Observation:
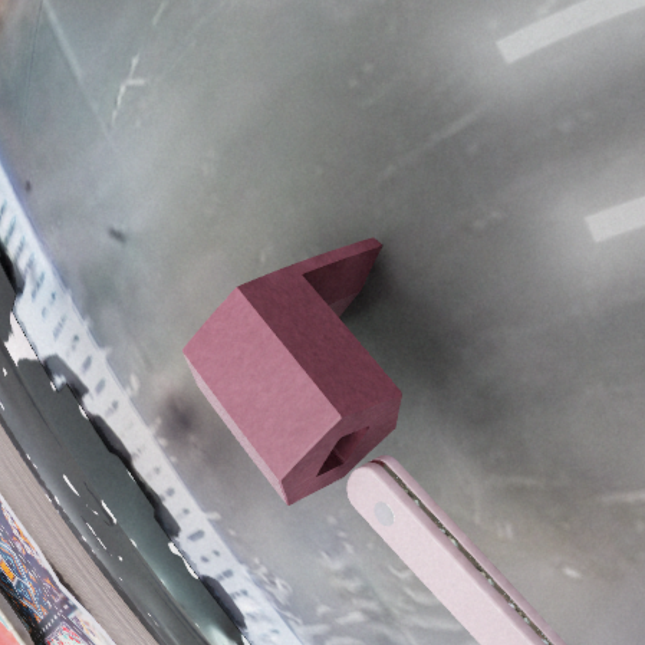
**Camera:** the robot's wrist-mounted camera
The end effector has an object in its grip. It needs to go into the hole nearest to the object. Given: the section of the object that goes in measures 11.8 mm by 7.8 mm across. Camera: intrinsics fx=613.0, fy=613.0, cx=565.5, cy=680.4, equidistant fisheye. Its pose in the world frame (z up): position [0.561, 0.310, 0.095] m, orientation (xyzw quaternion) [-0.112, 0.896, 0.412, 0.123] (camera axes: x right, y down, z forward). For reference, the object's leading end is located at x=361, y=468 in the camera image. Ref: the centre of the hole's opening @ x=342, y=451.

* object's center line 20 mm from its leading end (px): x=423, y=536
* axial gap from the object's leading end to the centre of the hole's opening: 2.8 mm
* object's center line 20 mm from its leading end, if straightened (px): x=419, y=540
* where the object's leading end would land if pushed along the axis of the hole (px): x=353, y=458
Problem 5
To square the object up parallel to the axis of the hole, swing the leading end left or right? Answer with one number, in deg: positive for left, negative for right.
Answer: -3
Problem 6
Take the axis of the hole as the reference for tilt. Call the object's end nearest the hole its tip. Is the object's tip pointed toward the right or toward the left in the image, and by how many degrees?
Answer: Toward the left, 3°
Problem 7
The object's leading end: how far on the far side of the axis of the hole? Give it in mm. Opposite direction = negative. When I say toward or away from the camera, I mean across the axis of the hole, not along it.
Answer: +9.0
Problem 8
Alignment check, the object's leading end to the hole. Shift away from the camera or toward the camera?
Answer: toward
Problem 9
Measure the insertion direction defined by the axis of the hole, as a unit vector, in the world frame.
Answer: [0.78, -0.58, -0.21]
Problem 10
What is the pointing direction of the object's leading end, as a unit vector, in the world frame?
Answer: [0.83, -0.52, -0.20]
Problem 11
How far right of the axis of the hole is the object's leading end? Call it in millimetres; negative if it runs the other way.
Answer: +0.7
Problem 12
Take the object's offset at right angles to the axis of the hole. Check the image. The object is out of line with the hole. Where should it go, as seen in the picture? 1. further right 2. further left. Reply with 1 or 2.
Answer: 2
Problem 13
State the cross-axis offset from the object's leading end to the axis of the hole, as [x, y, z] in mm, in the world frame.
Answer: [-2.5, -5.8, 6.5]
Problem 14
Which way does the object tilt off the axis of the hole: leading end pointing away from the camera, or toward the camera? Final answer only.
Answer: away
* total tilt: 4°
